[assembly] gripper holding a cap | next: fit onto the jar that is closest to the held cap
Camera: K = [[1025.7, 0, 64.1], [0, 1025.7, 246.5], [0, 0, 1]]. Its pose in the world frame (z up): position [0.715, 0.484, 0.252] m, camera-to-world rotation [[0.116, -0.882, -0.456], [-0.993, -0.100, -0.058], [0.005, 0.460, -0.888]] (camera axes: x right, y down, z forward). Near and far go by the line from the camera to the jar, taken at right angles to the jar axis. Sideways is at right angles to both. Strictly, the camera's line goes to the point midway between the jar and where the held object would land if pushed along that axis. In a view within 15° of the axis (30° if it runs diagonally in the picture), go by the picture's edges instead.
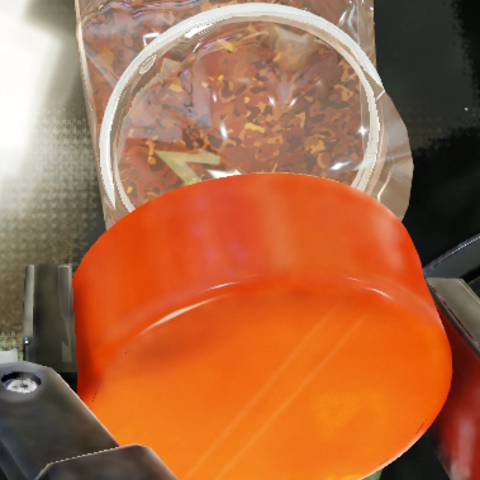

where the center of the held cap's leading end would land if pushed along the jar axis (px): (225, 257)
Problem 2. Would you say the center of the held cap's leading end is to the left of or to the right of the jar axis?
left
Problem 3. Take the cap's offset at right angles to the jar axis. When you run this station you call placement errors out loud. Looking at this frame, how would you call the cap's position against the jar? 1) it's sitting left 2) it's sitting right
1
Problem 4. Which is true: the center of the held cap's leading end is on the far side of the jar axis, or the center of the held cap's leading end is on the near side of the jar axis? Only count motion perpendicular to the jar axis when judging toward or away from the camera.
far side
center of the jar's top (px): (264, 192)
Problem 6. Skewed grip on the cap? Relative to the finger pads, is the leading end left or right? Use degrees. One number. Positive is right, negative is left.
-3
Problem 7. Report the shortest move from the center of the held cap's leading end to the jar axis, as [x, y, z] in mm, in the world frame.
[13.0, -4.2, 0.0]
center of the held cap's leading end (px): (239, 303)
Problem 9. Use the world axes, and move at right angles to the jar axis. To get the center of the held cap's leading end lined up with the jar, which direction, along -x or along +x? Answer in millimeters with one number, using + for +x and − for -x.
13.0
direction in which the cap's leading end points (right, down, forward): [-0.03, -0.69, 0.73]
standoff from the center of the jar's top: 15.9 mm
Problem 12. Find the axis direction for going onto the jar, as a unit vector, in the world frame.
[0.00, 0.00, -1.00]
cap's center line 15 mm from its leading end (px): (255, 375)
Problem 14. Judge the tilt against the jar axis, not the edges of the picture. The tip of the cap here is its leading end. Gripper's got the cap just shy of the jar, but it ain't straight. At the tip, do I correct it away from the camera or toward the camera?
Away
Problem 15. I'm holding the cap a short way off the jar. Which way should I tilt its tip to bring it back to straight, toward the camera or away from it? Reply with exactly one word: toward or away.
away
